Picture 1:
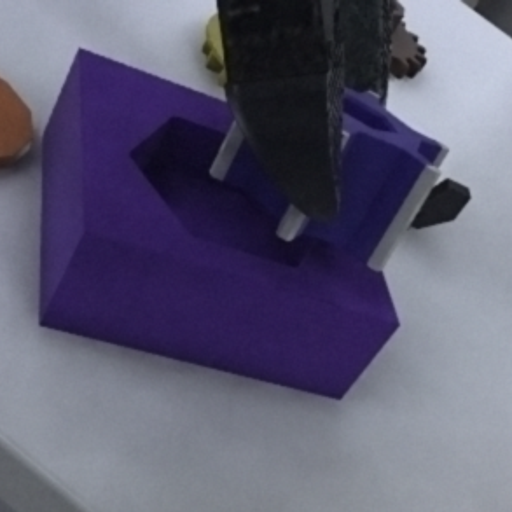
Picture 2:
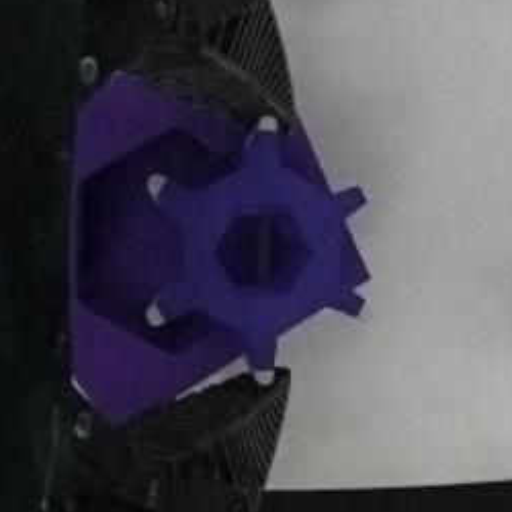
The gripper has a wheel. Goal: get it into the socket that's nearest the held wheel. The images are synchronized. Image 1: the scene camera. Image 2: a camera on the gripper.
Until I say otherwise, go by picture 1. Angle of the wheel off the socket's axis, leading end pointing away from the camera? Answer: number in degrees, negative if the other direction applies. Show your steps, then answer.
If it were straight, the wheel would be seen about 61° from end-on
It's seen about 71° from end-on
Its back end leans 71 - 61 = 10° farther from the camera, so its leading end points closer to the camera
Answer: -10

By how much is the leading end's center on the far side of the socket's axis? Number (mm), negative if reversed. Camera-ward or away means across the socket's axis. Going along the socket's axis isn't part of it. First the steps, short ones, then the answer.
Leading end at (305, 208), socket at (233, 188)
Gap along the axis ≈ 9.4 mm
Pushed straight in, it lands at (291, 228)
Its miss has a component of 2.9 px closer to the camera
Scale that way ≈ 1.5 px/mm
Offset = 2.9 / 1.5 = 1.9 mm
Answer: -1.9
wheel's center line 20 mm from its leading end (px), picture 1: (334, 156)
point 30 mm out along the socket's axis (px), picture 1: (274, 117)
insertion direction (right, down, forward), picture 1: [-0.45, 0.66, 0.60]
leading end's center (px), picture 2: (248, 250)
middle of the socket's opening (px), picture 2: (173, 243)
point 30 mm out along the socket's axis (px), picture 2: (179, 261)
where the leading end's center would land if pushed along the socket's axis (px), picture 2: (244, 245)
